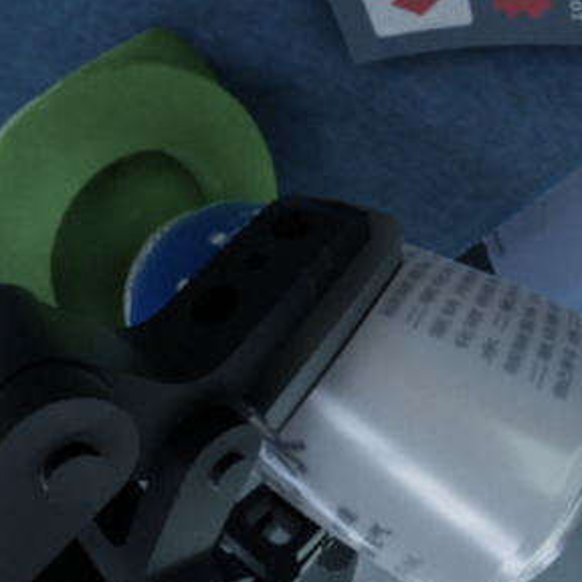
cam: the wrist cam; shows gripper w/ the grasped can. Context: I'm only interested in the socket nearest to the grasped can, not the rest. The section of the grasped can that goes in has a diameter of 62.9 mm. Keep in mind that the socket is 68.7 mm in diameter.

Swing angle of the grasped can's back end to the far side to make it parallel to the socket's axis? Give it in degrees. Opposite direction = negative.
2

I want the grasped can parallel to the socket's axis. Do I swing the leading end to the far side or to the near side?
Near side

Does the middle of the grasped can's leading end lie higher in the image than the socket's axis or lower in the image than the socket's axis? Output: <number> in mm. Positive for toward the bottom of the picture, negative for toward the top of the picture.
2.1

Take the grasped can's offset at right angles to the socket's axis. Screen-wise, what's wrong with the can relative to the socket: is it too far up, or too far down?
It's too far down on the screen.

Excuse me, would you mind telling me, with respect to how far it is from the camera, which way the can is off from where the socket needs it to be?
Too far from the camera

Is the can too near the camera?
No

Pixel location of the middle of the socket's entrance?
[154, 258]

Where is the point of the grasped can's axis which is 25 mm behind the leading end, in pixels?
[247, 317]

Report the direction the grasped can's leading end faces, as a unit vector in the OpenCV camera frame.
[-0.74, -0.38, 0.56]

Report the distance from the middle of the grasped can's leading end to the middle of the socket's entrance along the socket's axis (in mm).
8.5

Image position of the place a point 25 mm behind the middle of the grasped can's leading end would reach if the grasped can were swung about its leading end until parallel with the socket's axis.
[248, 318]

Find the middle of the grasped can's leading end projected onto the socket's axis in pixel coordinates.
[168, 266]

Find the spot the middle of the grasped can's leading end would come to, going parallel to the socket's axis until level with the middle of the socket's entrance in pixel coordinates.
[180, 280]

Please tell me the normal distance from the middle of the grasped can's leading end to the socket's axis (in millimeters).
14.8
